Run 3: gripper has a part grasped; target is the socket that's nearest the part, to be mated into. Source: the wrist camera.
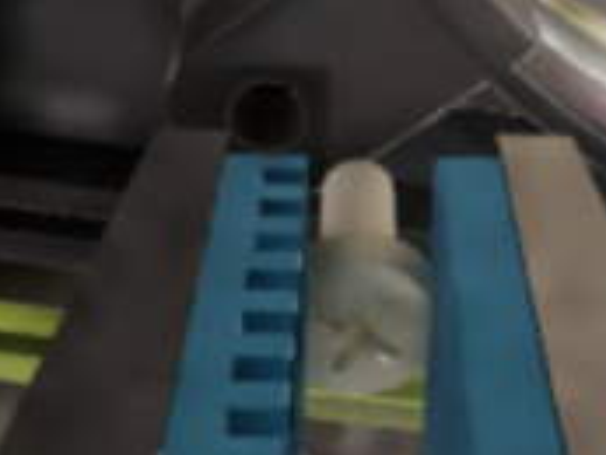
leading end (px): (357, 188)
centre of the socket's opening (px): (267, 115)
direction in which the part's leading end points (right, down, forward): [0.01, -0.53, 0.85]
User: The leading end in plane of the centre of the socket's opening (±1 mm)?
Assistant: no
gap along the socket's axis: 5 mm
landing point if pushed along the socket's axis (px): (359, 149)
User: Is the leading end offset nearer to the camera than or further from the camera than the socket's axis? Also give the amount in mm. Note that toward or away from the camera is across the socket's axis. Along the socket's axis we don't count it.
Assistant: further, 2 mm
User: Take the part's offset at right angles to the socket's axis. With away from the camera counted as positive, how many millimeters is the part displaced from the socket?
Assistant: 2 mm
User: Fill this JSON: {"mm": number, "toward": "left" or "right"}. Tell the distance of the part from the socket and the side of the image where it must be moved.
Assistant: {"mm": 5, "toward": "left"}
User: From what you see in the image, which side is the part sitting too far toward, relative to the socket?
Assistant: The right
